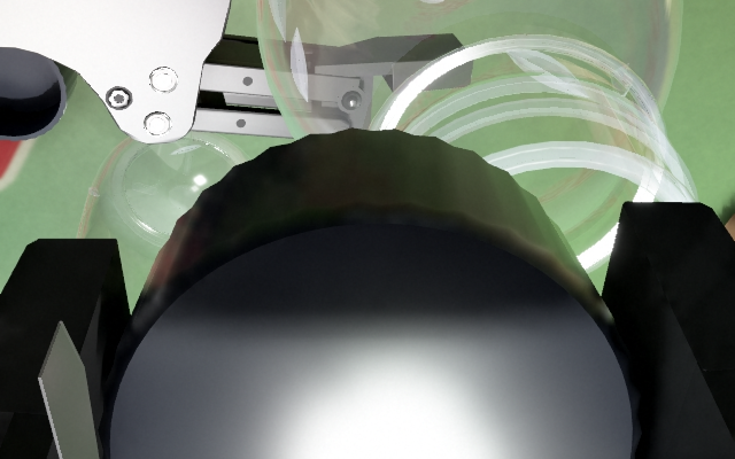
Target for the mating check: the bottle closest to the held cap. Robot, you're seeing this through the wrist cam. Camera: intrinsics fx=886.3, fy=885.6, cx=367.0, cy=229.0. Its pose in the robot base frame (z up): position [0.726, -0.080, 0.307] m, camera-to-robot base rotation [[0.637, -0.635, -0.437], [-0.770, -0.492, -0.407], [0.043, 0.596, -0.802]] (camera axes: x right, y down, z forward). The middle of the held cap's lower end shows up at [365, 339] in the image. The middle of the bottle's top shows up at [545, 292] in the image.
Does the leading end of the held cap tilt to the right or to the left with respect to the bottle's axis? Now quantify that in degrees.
left, 2°

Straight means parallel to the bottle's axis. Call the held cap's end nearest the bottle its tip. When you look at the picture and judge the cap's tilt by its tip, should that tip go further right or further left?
The tip should go further right.

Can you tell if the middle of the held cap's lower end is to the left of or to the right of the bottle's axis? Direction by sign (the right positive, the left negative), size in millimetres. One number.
-17.7

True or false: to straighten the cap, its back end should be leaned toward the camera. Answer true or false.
false

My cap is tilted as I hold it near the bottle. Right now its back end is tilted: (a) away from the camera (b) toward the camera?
b

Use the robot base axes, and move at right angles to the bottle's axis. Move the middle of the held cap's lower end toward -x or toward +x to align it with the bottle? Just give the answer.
+x

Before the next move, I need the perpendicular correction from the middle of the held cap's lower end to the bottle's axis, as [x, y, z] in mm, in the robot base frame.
[10.5, -15.2, 0.0]

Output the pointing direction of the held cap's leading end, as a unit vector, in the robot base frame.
[-0.17, -0.15, -0.97]

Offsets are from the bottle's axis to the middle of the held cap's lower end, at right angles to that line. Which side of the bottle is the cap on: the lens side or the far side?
the lens side

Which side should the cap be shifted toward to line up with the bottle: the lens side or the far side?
the far side

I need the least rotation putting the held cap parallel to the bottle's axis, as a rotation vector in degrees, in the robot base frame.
[9, -10, 0]

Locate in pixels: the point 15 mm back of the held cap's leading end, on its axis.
[372, 439]

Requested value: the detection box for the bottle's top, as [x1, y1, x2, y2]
[380, 150, 713, 405]

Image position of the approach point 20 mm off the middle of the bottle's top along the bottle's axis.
[595, 450]

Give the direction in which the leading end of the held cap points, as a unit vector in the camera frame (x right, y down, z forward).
[-0.04, -0.39, 0.92]

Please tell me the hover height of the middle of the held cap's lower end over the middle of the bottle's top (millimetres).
7.7 mm

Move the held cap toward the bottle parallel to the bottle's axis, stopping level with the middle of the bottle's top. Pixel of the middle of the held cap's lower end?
[362, 285]

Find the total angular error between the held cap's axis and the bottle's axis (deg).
13°
